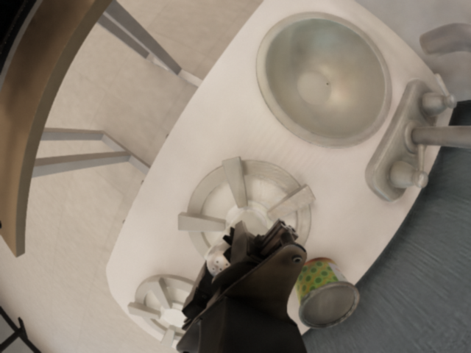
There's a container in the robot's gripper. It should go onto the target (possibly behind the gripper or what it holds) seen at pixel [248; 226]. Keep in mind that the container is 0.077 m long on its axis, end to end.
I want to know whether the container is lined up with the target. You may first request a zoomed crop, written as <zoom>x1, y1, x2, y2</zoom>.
<zoom>180, 150, 320, 290</zoom>
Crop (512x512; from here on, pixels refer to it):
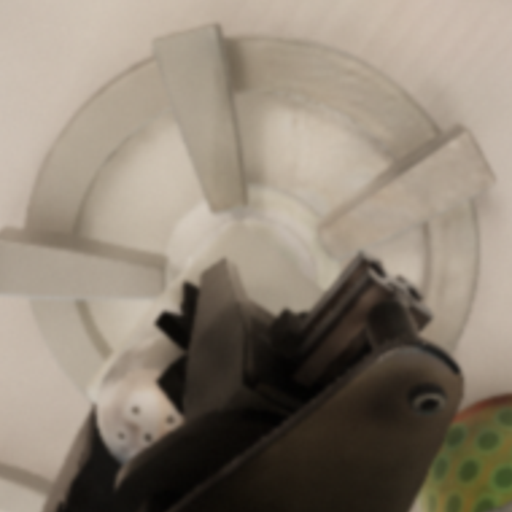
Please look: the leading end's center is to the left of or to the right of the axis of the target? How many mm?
Left, 0.6 mm
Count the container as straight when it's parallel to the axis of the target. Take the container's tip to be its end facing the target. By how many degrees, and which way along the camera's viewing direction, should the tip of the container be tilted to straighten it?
6° toward the camera
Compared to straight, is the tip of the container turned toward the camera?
No
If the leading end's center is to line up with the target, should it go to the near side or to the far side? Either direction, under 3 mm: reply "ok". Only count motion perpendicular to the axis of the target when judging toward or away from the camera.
ok
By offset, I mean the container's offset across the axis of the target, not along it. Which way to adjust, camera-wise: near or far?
Near.
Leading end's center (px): (247, 310)
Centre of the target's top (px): (250, 281)
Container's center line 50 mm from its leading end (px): (189, 382)
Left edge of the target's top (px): (183, 278)
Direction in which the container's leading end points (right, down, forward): [0.28, -0.02, 0.96]
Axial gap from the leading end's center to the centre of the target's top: 14.8 mm
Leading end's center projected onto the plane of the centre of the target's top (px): (248, 289)
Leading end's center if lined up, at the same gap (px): (249, 302)
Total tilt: 14°
